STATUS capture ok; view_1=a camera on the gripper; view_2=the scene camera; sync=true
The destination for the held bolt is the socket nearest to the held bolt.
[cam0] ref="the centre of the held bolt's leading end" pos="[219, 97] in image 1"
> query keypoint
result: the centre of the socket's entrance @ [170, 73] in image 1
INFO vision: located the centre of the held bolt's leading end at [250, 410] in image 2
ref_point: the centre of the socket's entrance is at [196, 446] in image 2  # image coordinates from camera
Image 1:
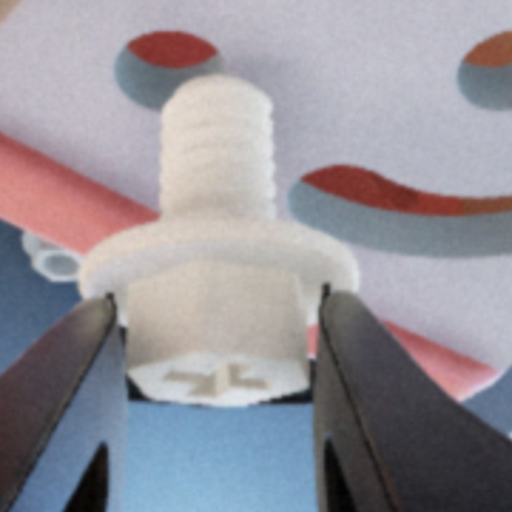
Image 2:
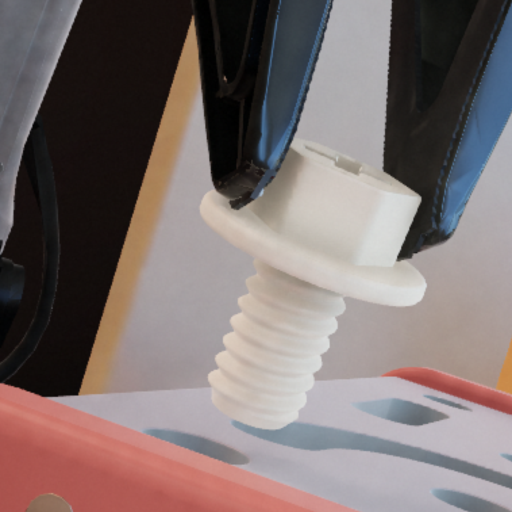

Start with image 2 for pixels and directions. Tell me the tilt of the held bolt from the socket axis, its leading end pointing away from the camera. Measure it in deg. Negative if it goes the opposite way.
11
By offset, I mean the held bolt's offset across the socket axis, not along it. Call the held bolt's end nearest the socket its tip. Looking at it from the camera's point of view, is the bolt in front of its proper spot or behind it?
behind
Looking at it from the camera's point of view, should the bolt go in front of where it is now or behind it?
front
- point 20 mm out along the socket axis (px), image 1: [164, 186]
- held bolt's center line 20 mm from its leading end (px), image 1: [221, 237]
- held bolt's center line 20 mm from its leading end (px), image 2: [301, 285]
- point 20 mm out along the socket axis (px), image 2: [238, 311]
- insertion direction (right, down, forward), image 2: [-0.31, 0.95, 0.06]
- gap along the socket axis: 6 mm
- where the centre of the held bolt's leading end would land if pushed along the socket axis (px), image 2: [237, 452]
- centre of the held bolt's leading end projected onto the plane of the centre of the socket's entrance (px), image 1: [219, 63]
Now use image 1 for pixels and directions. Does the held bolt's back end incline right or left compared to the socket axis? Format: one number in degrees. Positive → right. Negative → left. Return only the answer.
1
